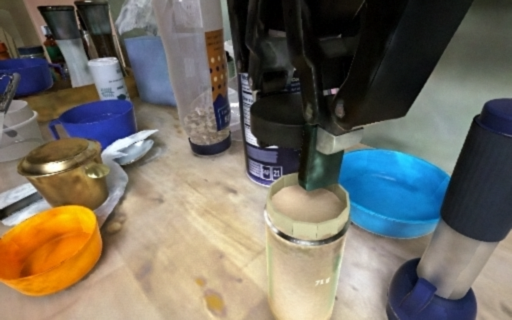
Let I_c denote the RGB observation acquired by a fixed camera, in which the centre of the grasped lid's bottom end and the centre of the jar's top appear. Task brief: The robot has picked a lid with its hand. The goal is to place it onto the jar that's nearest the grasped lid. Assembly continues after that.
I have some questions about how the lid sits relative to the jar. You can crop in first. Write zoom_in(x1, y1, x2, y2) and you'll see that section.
zoom_in(190, 80, 400, 290)
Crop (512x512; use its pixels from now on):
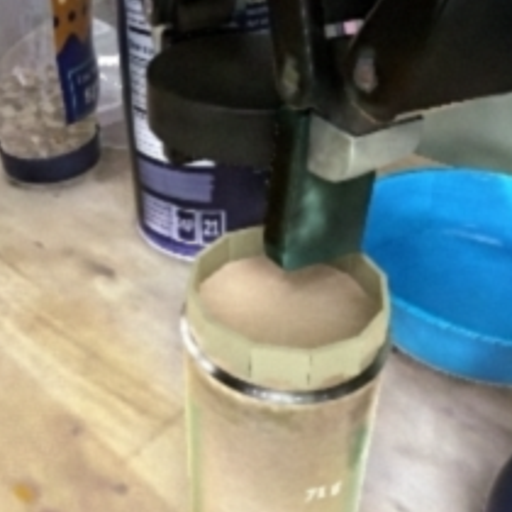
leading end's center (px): (252, 117)
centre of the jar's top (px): (286, 281)
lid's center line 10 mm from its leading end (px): (254, 77)
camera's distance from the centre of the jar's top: 14.5 cm
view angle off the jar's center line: 51°
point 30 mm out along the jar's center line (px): (297, 162)
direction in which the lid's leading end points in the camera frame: [0.03, 0.85, 0.53]
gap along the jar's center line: 26.6 mm
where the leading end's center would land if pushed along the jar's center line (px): (248, 211)
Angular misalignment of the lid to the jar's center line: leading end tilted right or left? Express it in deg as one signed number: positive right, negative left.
0
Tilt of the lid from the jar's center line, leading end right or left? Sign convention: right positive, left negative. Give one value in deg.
0
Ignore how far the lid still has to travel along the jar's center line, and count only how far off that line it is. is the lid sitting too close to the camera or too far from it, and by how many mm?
too far from the camera, 26.8 mm
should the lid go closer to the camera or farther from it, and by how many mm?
closer to the camera, 26.8 mm
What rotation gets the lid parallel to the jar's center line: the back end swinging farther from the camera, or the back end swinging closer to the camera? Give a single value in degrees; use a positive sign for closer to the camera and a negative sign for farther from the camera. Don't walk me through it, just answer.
0
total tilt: 0°
